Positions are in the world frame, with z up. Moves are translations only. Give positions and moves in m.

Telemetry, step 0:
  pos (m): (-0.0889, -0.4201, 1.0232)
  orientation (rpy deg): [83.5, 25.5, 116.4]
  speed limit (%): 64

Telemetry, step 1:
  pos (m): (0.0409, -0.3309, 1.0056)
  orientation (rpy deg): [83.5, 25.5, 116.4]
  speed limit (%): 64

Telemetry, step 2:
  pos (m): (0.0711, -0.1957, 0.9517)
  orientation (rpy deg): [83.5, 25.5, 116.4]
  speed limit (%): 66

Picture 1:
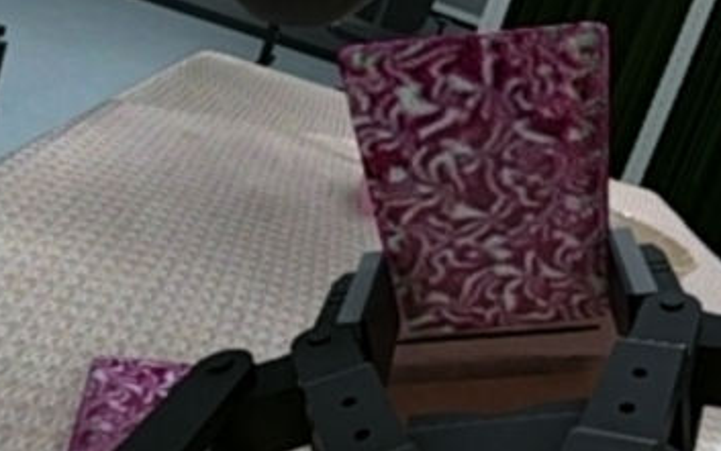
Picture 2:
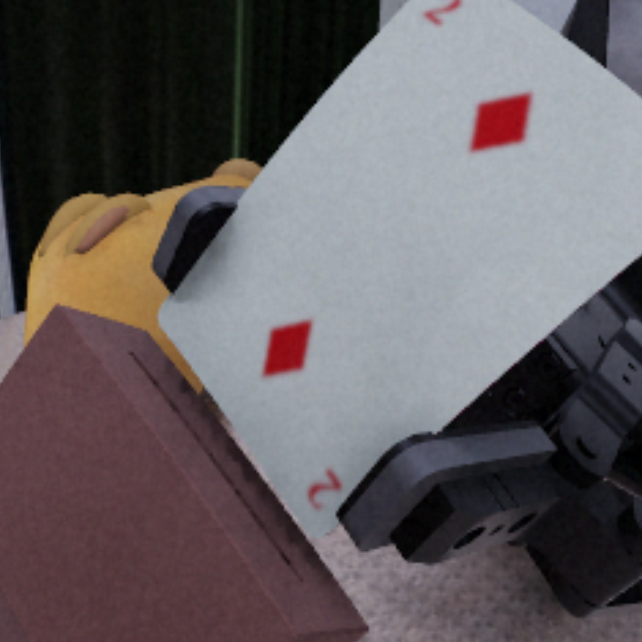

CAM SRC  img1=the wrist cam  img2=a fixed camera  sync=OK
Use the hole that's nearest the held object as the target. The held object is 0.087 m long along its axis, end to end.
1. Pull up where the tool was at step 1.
(0.0409, -0.3309, 1.0056)

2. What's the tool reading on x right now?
0.0711 m
